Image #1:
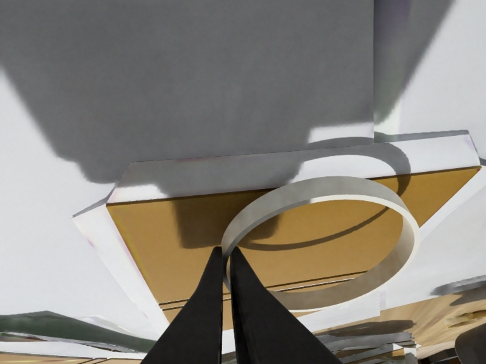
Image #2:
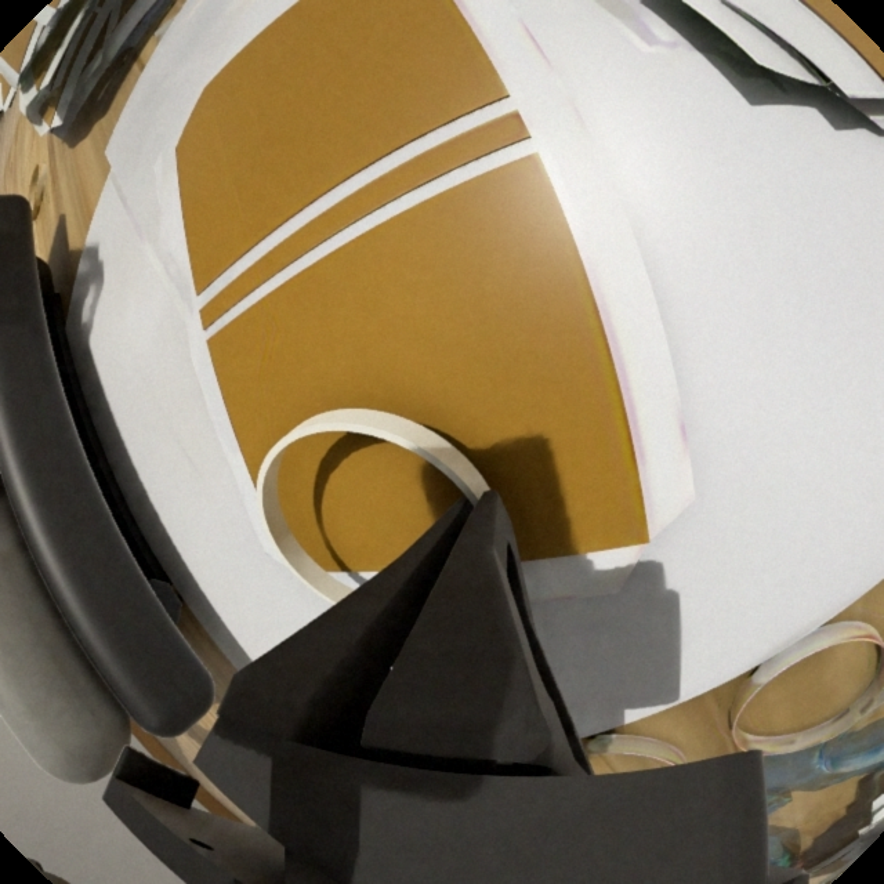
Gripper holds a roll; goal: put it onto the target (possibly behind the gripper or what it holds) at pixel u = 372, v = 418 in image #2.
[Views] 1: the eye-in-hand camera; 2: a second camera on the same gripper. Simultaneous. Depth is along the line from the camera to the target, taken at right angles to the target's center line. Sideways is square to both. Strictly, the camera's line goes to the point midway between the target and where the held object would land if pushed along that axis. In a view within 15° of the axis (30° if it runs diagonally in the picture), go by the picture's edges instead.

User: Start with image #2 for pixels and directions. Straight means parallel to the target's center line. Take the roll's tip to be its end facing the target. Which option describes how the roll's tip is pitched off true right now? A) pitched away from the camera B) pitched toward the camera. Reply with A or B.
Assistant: A
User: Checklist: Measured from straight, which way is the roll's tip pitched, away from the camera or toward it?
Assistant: The tip is pitched 2° away from the camera.
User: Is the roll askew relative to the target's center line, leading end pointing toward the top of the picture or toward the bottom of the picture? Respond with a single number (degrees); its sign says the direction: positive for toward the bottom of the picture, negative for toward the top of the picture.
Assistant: -13
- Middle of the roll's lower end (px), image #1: (313, 246)
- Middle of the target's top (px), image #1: (286, 250)
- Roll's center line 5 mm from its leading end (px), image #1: (316, 256)
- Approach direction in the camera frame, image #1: [-0.16, -0.79, 0.59]
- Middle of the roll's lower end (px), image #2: (377, 525)
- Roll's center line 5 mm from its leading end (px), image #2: (371, 534)
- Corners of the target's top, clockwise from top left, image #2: (203, 340), (538, 149), (652, 545), (291, 573)
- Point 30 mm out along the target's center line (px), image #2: (313, 445)
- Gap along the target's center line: 14 mm
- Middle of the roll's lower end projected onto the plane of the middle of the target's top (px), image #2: (397, 507)
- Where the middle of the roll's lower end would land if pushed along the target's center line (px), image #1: (304, 220)
